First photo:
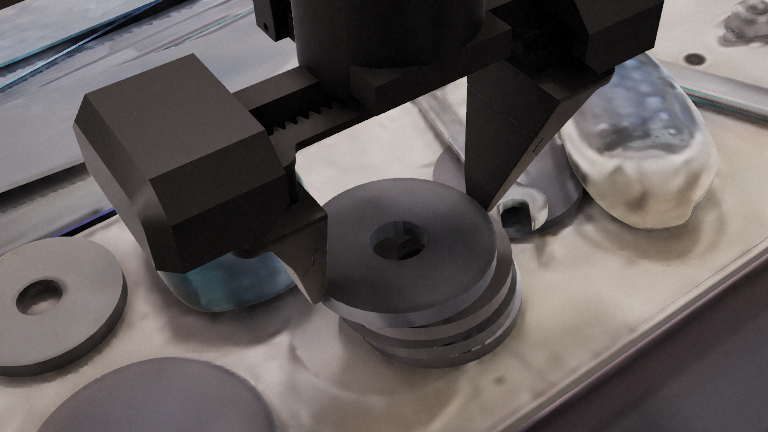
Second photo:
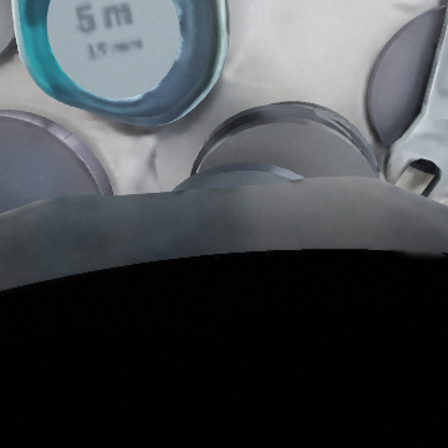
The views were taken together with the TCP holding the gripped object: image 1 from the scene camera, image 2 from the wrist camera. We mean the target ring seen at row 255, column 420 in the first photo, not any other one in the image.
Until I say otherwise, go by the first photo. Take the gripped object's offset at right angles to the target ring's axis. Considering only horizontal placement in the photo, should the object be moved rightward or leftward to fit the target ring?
It should be moved rightward.
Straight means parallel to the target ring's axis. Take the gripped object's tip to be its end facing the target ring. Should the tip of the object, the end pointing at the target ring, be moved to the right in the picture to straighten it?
Yes
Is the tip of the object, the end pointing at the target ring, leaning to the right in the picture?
No
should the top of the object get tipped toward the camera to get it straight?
yes
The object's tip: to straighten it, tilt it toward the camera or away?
Away, by 3.3°.
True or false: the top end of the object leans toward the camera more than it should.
False
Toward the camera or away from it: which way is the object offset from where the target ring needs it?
Toward
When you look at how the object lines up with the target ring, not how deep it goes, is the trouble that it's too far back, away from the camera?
No
